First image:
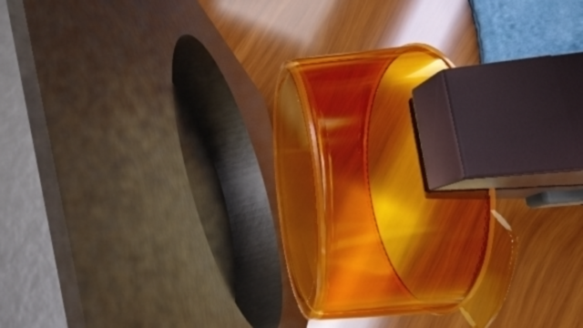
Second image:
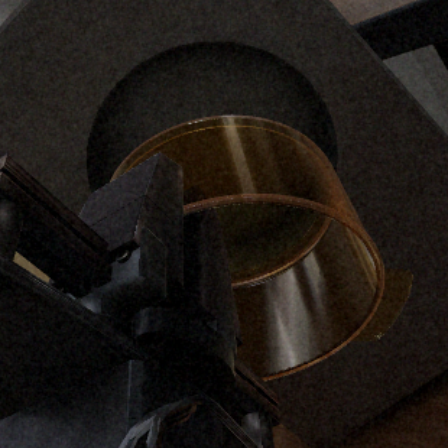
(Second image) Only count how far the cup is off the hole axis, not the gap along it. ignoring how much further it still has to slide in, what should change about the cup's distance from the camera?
make it closer

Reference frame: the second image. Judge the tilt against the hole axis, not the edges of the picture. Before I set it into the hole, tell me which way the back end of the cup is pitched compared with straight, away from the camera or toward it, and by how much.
Away from the camera by 18°

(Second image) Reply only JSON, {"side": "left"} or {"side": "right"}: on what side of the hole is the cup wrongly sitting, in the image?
{"side": "right"}

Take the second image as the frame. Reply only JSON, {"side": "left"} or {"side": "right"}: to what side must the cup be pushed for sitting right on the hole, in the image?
{"side": "left"}

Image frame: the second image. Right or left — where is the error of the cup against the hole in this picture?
Right
